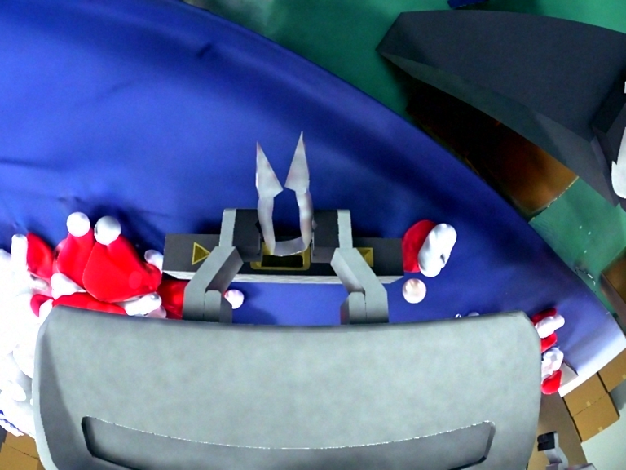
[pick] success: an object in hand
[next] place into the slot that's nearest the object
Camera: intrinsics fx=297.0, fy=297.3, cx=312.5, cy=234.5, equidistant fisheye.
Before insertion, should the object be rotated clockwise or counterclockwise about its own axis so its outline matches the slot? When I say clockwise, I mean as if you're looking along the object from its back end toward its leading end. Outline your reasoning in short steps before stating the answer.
Across its leading end, its midline runs from [279, 249] to [298, 246]
Matched to the slot, that would run from [279, 247] to [298, 248]
So it's rolled about 11° counterclockwise
Answer: Clockwise

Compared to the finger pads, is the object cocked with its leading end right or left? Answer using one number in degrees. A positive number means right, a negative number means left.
0

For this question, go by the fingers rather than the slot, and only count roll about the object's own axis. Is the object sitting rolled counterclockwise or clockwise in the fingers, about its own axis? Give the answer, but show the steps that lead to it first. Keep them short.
Across its leading end, its midline runs from [279, 249] to [298, 246]
Square in the fingers, that would run from [279, 247] to [298, 248]
So it's rolled about 11° counterclockwise
Answer: Counterclockwise

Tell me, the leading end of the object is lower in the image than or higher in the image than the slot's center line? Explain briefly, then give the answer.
Leading end at [288, 248], slot at [280, 255]
Gap along the axis ≈ 2.2 mm
Pushed straight in, it lands at [289, 249]
Its miss has a component of 7.0 px up in the image
Scale that way ≈ 1.77 px/mm
Offset = 7.0 / 1.77 = 4.0 mm
Answer: Higher

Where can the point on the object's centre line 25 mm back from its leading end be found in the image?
[287, 233]

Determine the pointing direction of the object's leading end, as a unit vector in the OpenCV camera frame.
[-0.05, 0.31, 0.95]
